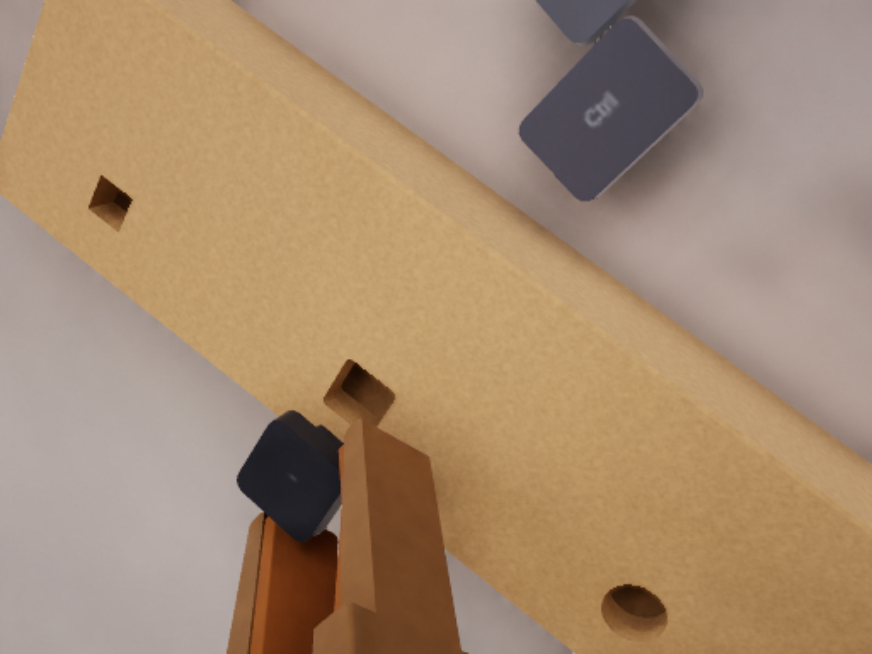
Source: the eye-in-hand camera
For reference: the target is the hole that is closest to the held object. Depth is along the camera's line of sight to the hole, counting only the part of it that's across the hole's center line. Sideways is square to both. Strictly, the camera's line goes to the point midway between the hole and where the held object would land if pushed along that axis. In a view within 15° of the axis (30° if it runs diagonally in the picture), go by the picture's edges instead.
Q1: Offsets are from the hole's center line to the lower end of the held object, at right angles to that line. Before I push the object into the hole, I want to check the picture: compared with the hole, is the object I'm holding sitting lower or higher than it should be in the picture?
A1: lower
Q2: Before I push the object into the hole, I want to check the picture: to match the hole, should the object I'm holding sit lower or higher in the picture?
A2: higher
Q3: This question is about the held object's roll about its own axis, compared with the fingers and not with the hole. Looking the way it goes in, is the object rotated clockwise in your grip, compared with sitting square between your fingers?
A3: No
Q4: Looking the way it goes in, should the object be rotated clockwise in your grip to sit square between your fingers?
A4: Yes
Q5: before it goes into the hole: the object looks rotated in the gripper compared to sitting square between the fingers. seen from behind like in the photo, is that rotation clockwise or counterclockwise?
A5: counterclockwise
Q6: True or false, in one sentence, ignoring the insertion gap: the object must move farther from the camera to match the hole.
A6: False, it must not move farther from the camera.
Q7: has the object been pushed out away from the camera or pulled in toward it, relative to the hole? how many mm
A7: pushed out away from the camera, 4.5 mm
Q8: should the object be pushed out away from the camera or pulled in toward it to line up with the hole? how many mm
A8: pulled in toward the camera, 4.5 mm
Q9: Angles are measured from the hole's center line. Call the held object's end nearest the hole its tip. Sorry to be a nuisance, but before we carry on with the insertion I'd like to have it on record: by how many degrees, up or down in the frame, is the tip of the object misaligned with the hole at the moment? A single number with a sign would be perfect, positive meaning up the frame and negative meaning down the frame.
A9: -6°
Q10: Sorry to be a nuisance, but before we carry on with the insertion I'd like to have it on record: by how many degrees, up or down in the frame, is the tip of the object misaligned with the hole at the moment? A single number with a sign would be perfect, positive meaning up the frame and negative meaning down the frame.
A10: -6°
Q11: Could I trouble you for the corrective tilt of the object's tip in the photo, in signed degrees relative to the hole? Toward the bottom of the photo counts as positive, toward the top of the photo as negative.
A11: -6°
